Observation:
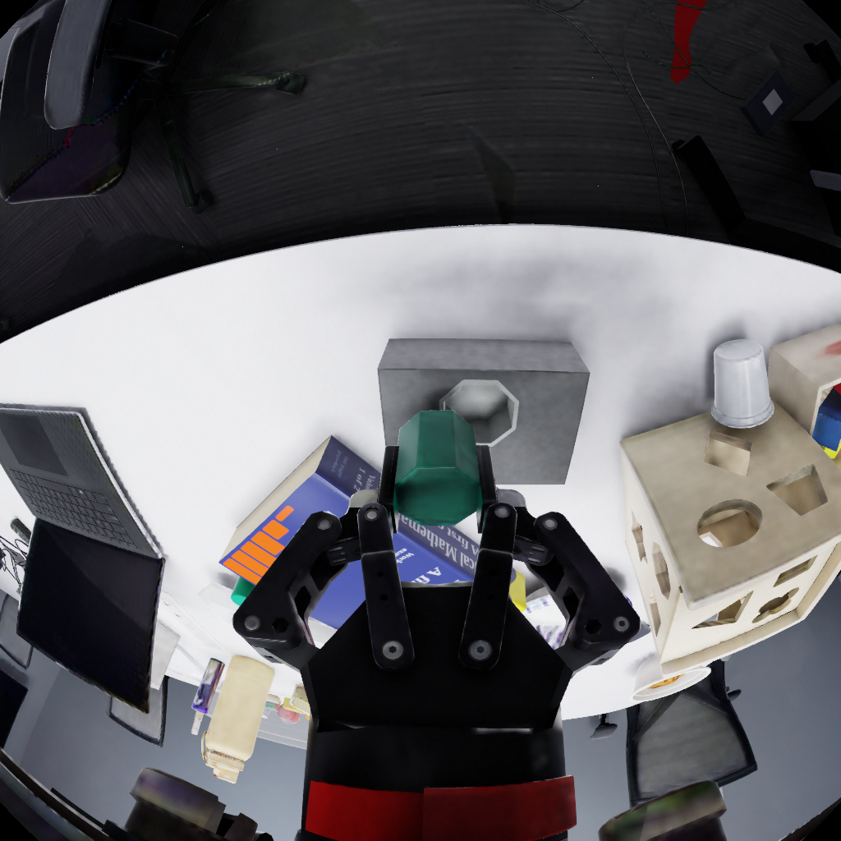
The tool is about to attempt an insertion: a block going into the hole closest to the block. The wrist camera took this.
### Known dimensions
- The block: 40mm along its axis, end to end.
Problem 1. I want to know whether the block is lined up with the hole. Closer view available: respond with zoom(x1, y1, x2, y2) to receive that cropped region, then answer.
zoom(330, 330, 600, 600)
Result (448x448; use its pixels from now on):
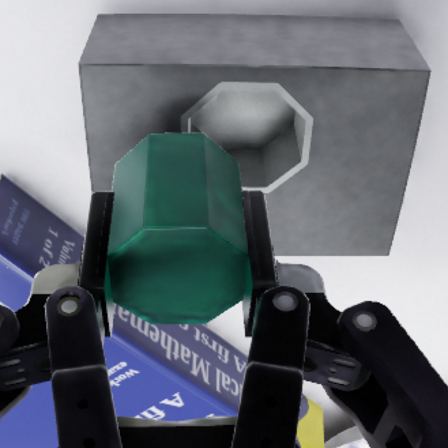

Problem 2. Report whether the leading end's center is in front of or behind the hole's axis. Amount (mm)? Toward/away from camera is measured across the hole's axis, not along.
behind, 0.2 mm

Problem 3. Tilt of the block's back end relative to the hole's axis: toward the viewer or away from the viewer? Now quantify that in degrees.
away, 2.4 degrees

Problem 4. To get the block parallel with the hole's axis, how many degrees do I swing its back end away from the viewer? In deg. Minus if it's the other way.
-2.4

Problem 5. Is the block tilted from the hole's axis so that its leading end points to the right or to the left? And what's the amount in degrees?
left, 3.4 degrees

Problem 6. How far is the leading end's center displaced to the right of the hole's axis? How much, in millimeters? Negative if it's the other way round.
-22.1

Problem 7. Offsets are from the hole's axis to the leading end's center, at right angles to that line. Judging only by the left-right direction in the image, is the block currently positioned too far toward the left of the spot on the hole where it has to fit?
Yes
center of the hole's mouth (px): (246, 140)
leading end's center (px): (177, 182)
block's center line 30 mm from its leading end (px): (178, 252)
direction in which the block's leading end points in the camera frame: [0.02, -0.59, 0.80]
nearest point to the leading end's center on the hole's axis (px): (249, 182)
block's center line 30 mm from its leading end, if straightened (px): (171, 249)
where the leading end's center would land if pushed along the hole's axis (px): (180, 141)
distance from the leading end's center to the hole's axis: 22.1 mm
